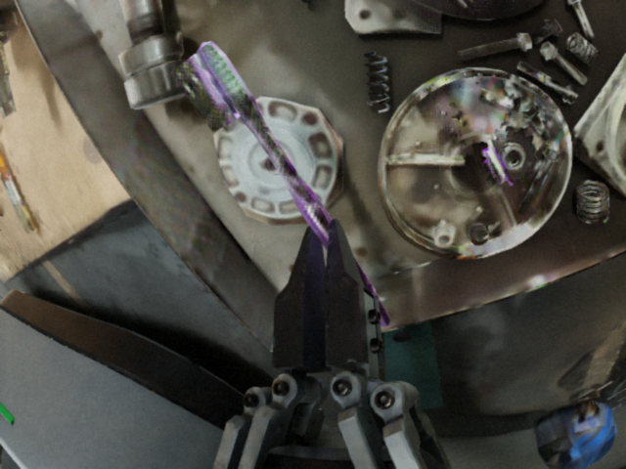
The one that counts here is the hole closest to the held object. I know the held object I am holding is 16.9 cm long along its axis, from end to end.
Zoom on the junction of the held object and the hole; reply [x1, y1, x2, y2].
[350, 290, 450, 390]
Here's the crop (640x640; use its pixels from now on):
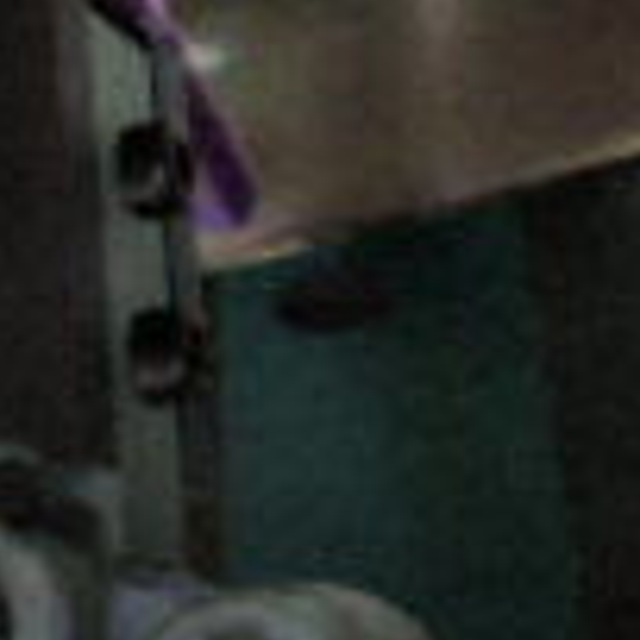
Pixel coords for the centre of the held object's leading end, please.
(230, 224)
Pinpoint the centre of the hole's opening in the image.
(327, 303)
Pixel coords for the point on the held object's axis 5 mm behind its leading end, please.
(214, 199)
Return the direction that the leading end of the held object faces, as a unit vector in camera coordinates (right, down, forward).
[0.47, 0.68, 0.56]
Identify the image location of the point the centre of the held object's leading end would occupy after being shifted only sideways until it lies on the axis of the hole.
(298, 210)
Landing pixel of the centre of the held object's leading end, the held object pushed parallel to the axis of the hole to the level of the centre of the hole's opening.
(263, 316)
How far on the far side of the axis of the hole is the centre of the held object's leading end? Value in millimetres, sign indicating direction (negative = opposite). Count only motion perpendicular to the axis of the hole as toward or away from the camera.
1.1
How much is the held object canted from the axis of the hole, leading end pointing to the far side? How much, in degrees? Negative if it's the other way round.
7
